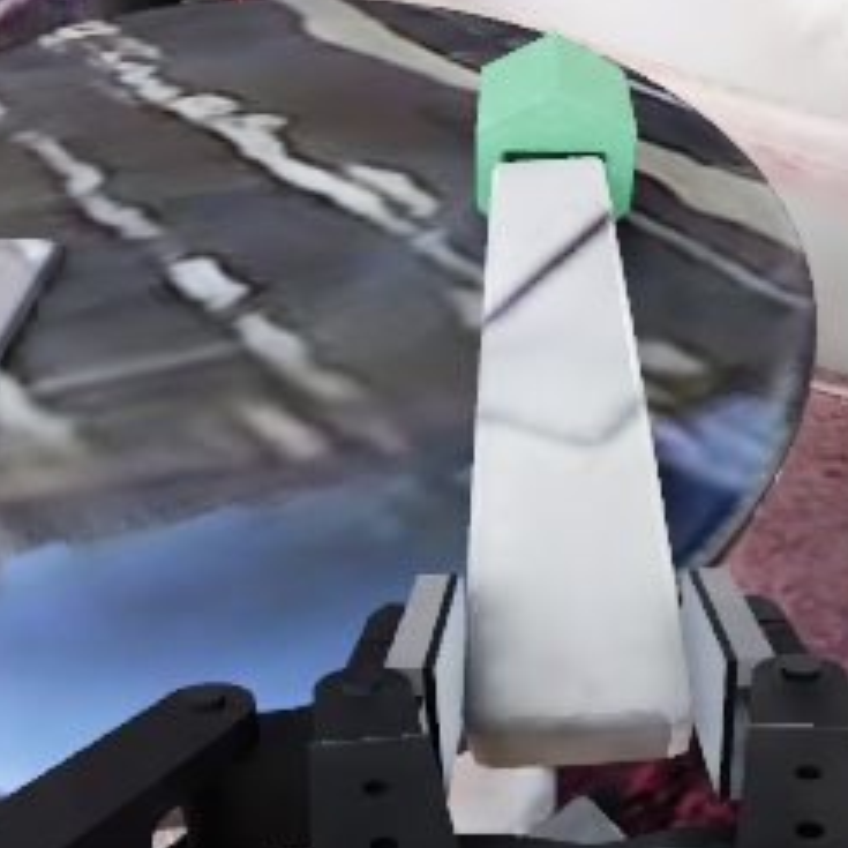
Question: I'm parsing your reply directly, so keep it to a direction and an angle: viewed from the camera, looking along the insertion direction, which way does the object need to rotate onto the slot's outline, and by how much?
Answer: clockwise 6°
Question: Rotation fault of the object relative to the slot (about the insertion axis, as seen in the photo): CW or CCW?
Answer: CCW
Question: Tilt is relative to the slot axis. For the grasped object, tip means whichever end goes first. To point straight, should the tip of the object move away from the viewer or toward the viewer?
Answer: toward
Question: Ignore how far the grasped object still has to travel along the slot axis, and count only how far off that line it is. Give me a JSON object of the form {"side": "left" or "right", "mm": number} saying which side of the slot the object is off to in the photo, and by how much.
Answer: {"side": "left", "mm": 2}
